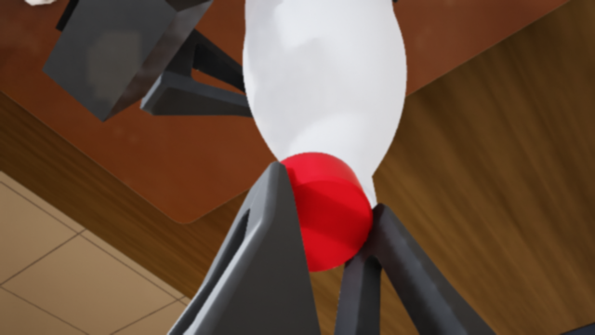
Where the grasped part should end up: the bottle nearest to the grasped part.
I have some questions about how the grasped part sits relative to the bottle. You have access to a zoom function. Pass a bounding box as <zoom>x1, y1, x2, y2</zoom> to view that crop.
<zoom>200, 80, 430, 310</zoom>
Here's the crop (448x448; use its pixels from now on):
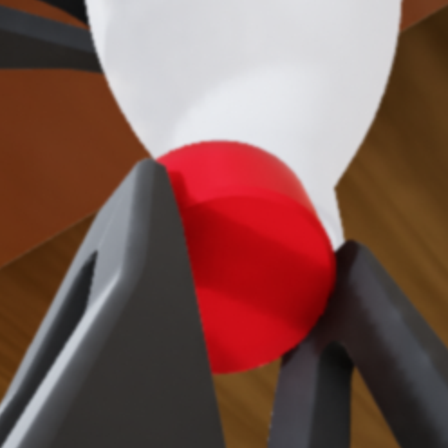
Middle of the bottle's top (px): (269, 251)
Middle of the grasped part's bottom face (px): (211, 233)
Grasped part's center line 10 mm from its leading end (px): (223, 267)
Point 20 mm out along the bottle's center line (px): (280, 345)
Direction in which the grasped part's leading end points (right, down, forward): [-0.14, -0.44, 0.89]
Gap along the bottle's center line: 7 mm
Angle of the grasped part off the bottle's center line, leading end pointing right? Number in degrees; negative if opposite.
-8
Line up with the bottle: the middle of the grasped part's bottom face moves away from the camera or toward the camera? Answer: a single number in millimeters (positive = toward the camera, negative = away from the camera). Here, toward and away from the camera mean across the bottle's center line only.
-12
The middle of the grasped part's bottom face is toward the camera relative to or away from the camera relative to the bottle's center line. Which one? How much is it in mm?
12 mm toward
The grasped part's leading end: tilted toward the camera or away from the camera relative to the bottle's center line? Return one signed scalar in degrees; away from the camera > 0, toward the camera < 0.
12
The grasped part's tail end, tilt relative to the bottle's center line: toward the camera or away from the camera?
Toward
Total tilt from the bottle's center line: 15°
